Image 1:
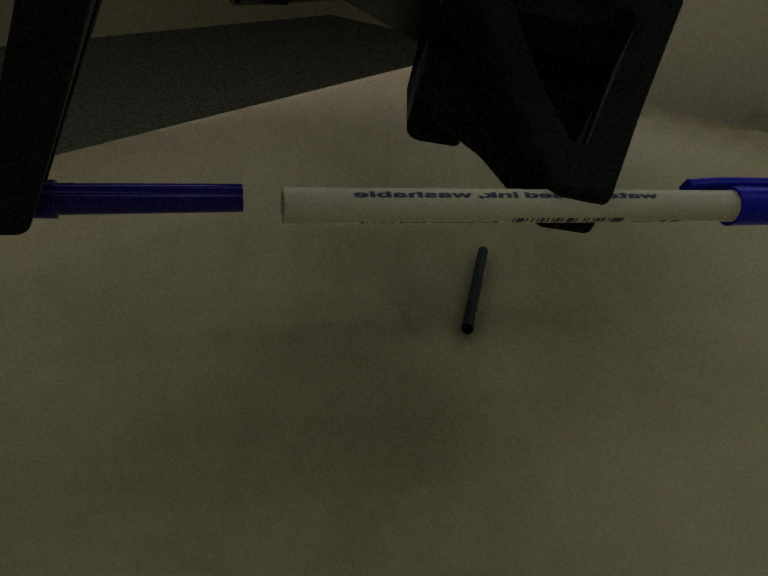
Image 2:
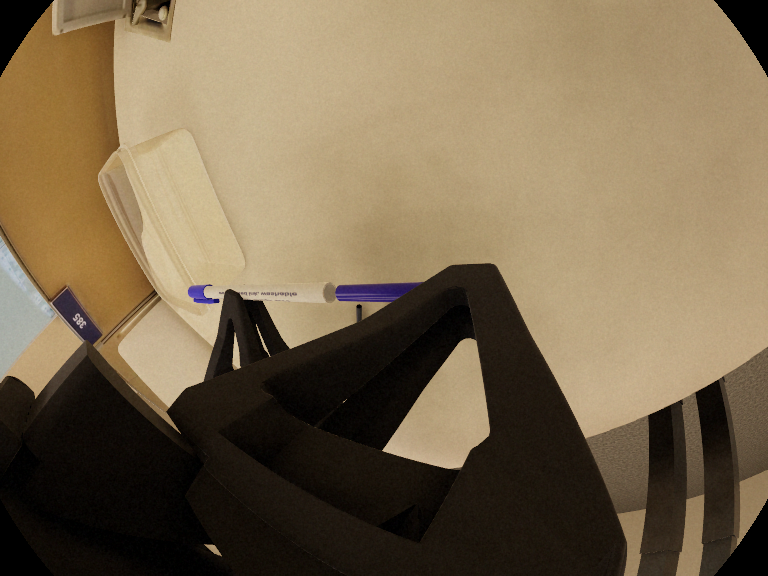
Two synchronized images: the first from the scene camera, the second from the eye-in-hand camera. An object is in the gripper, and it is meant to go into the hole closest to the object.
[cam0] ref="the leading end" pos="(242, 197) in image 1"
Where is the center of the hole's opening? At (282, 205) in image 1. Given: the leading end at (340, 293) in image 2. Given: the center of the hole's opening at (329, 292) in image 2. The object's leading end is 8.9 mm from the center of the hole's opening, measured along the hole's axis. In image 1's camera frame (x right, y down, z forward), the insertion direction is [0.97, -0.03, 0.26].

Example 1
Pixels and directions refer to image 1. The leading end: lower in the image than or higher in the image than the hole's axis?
Higher
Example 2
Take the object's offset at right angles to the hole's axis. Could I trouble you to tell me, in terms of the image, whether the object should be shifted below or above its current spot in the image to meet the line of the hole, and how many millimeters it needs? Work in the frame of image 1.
Below, 2 mm
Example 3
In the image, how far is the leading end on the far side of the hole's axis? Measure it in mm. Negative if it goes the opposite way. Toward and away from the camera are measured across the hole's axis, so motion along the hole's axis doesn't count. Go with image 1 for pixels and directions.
-3
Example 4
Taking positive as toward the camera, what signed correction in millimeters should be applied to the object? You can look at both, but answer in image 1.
-3 mm
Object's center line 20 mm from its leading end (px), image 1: (143, 198)
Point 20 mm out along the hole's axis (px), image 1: (188, 205)
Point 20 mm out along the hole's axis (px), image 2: (371, 292)
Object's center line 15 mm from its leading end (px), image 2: (374, 292)
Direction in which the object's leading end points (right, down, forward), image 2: [-0.83, 0.02, 0.55]
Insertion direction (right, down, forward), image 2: [-0.83, 0.01, 0.56]
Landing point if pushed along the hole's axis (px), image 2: (323, 292)
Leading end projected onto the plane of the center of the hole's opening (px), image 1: (284, 198)
